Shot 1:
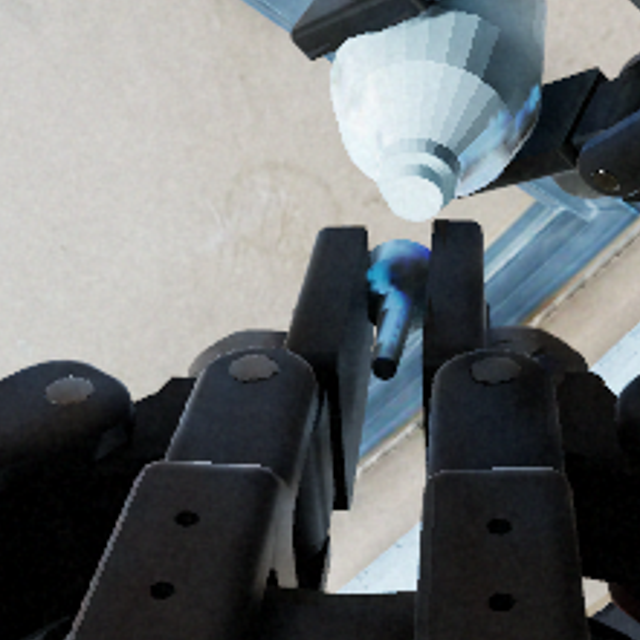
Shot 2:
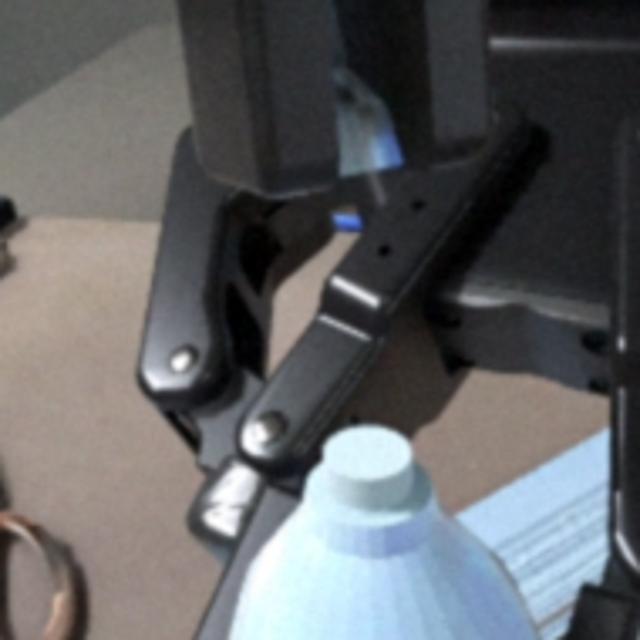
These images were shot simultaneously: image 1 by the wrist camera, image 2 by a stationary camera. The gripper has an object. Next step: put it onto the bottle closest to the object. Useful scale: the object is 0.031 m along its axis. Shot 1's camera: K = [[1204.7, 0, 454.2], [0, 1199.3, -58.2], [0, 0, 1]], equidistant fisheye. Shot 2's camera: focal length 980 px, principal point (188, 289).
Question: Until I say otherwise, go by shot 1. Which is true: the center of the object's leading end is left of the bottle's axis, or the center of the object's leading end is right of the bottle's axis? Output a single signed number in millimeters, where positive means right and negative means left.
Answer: 0
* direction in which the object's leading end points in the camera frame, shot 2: [0.20, 0.98, 0.09]
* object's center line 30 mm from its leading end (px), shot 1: (381, 360)
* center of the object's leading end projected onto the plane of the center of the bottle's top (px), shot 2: (352, 421)
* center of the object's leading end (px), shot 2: (338, 177)
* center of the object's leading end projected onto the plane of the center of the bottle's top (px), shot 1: (419, 171)
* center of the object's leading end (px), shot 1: (401, 283)
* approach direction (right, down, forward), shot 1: [0.06, -0.40, 0.92]
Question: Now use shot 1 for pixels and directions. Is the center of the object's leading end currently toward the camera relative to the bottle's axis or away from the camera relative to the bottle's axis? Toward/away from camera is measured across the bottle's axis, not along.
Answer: toward
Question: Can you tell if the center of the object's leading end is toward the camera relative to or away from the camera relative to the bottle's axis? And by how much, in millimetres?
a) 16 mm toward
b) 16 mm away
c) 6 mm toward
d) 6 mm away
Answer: c
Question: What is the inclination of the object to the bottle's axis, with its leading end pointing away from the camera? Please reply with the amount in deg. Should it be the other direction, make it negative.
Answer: 22
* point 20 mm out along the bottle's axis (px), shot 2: (357, 278)
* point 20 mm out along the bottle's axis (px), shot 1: (402, 276)
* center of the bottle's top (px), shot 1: (414, 199)
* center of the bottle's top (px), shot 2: (366, 451)
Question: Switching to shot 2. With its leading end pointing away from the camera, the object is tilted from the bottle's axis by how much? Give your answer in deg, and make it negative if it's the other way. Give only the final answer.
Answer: -21
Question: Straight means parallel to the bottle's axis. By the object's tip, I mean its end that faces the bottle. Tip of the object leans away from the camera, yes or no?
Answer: No
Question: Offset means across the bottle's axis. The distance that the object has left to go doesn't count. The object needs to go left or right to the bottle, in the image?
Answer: Right
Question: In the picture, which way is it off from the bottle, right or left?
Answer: left
